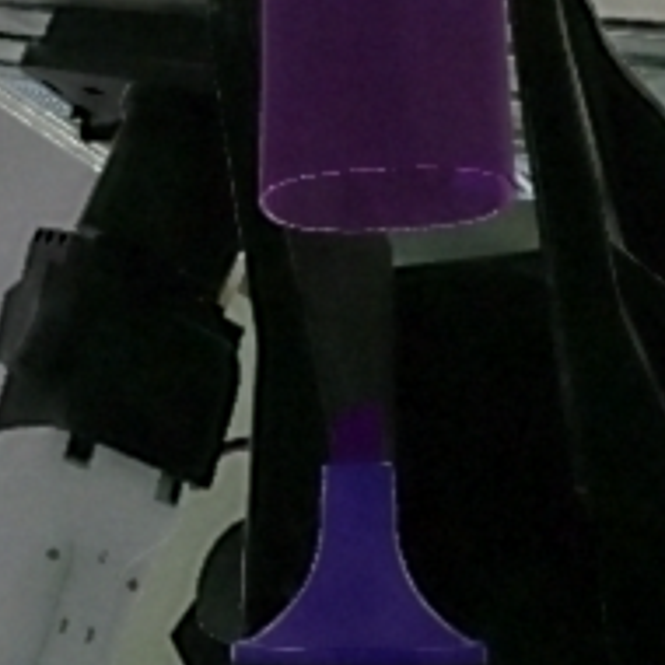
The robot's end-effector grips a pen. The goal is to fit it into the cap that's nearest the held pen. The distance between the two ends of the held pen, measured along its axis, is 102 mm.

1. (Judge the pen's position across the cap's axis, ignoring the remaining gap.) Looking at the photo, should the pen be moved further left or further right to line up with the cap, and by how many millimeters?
Further right, 3 mm

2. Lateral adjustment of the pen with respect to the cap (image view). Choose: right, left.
Right

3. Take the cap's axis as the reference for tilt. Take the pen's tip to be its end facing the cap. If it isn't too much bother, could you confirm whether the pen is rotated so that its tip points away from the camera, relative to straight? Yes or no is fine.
No

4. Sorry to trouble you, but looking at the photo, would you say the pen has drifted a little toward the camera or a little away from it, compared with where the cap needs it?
away

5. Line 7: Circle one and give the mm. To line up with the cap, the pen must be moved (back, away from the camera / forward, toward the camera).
Forward, toward the camera, 7 mm

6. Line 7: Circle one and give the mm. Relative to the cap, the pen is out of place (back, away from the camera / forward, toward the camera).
Back, away from the camera, 7 mm
